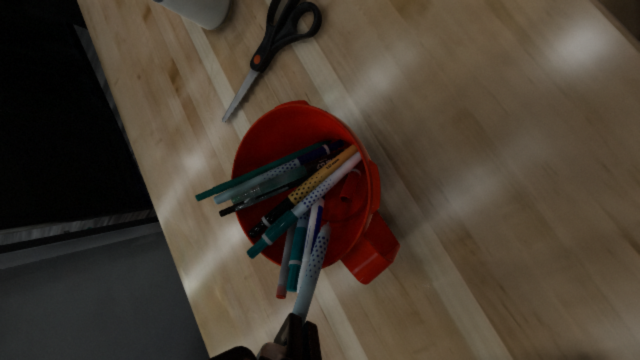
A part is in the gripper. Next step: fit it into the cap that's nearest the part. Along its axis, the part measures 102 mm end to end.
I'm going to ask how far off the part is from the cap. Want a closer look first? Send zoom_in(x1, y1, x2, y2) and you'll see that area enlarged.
zoom_in(290, 170, 390, 270)
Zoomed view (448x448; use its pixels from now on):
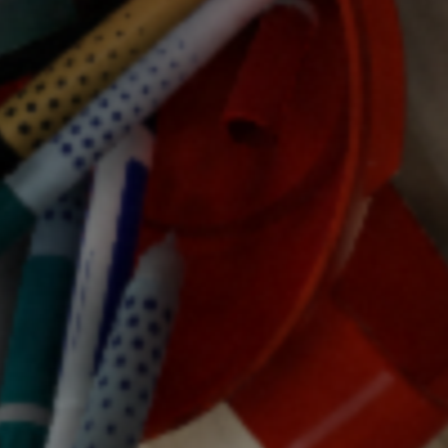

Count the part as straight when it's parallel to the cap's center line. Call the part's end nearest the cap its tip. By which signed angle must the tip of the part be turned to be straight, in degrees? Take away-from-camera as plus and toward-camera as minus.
-12°

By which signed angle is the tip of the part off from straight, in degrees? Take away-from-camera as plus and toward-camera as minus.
+12°
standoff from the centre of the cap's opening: 26.1 mm
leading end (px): (173, 231)
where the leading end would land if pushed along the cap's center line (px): (217, 123)
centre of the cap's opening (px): (247, 132)

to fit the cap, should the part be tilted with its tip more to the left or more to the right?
right

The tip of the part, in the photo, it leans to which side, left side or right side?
left

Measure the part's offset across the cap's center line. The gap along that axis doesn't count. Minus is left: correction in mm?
6.4 mm
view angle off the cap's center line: 58 deg
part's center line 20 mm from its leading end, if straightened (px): (135, 325)
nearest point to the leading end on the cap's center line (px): (206, 241)
